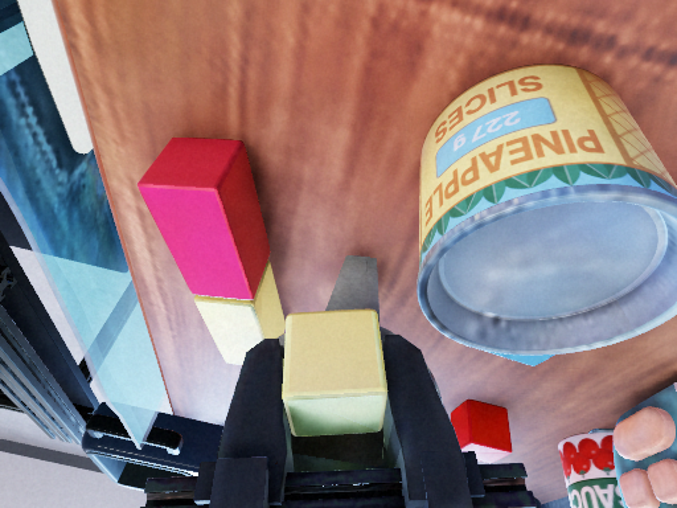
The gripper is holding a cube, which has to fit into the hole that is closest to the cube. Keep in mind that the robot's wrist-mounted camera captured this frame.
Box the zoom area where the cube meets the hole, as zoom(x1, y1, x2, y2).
zoom(200, 308, 400, 508)
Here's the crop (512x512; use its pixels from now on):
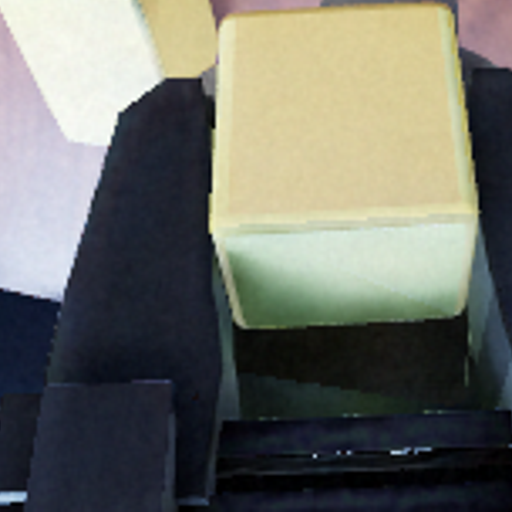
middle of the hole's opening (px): (348, 252)
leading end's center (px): (345, 217)
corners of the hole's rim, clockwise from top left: (253, 123), (485, 153), (464, 408), (194, 364)
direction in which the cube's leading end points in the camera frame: [0.02, 0.69, 0.72]
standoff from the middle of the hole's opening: 0.8 mm
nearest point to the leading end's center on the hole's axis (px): (348, 250)
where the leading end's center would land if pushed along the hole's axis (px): (346, 219)

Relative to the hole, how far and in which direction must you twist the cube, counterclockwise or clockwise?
Twist it 12° clockwise.

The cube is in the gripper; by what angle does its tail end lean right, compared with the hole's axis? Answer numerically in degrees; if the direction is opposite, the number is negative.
+1

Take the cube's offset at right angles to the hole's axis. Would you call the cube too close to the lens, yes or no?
No

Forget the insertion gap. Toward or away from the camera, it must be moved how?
Toward the camera

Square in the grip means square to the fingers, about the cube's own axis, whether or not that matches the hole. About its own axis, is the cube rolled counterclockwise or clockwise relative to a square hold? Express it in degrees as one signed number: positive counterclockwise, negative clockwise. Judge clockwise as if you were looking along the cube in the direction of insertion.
+1
